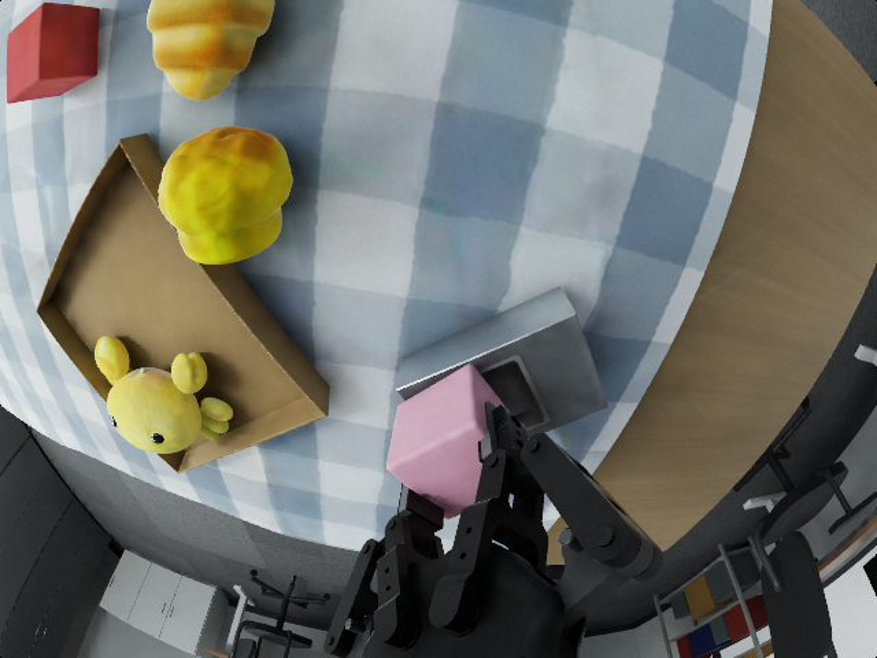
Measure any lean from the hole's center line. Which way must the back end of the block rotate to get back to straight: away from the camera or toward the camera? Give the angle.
Away from the camera, 6°
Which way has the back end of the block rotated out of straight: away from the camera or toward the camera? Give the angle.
Toward the camera, 6°
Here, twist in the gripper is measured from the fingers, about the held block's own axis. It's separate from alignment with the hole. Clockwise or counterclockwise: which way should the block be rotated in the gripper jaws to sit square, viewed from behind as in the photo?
Counterclockwise
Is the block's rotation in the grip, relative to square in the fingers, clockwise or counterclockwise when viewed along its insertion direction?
Clockwise
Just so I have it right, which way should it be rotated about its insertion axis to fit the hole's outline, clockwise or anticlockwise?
Clockwise
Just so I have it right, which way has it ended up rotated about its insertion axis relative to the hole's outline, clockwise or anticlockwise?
Anticlockwise
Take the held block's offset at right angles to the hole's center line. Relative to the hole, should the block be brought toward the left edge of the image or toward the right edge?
It should be brought toward the right edge.
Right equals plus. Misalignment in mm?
-18.1 mm
